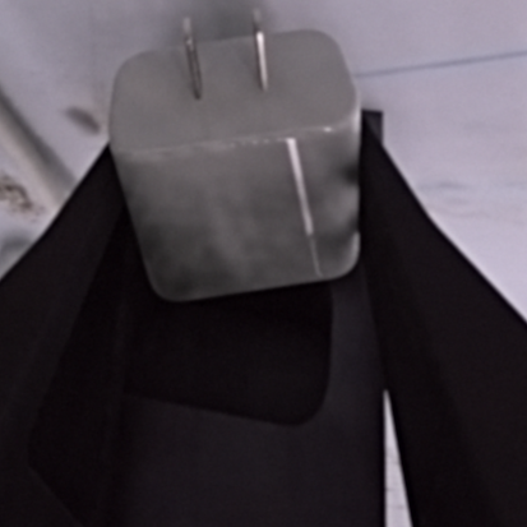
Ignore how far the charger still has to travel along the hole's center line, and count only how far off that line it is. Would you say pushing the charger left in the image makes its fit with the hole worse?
No
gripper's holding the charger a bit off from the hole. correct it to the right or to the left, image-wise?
to the left
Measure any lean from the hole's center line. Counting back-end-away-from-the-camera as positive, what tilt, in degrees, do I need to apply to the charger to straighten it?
-4 degrees
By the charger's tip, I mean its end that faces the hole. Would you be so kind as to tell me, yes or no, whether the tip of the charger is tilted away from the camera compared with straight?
No
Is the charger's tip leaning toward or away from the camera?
It's leaning toward the camera.
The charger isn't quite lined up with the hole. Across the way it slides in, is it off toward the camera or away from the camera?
away
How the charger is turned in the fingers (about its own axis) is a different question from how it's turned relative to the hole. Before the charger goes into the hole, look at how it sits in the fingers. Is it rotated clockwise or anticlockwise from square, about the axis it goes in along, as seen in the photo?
It's rotated anticlockwise from square.
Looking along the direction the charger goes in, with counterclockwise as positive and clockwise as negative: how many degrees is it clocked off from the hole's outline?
17°
